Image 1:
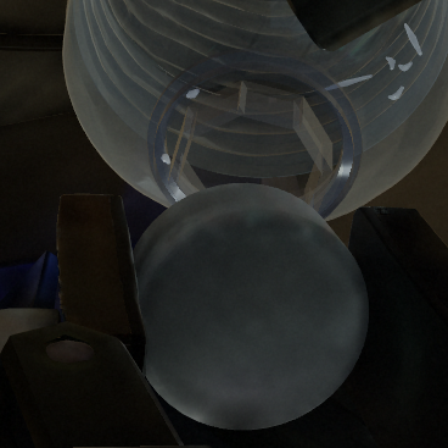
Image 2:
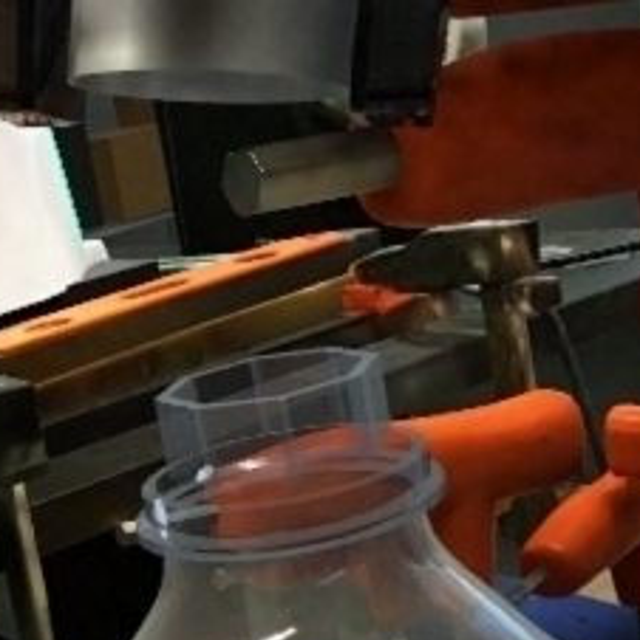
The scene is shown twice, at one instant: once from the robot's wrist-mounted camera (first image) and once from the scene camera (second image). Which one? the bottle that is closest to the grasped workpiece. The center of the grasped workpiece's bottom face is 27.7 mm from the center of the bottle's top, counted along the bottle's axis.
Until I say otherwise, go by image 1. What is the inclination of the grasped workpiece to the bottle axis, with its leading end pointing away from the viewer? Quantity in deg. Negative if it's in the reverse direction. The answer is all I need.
+10
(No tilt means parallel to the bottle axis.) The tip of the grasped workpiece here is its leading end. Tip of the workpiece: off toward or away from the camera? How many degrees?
Away, 10°
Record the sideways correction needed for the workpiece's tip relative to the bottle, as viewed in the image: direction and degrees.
Right, 12°
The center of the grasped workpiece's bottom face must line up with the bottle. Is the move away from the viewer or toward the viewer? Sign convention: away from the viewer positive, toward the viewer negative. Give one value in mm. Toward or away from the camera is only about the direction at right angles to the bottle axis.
+0.5
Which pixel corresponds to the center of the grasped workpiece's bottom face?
(233, 290)
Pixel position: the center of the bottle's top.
(248, 178)
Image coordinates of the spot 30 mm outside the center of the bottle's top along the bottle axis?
(236, 305)
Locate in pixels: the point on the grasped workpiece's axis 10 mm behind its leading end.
(249, 328)
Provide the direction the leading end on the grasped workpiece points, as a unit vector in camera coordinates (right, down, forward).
[-0.01, -0.35, 0.94]
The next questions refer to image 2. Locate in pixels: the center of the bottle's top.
(265, 376)
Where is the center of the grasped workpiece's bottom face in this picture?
(209, 87)
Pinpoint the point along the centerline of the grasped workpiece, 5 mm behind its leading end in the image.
(211, 32)
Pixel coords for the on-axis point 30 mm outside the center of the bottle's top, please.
(209, 61)
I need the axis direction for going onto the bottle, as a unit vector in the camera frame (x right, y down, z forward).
[0.20, 0.95, 0.25]
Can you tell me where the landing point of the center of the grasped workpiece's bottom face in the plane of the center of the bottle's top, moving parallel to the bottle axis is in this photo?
(261, 376)
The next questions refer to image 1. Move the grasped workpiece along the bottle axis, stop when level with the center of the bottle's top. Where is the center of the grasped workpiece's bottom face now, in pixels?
(244, 174)
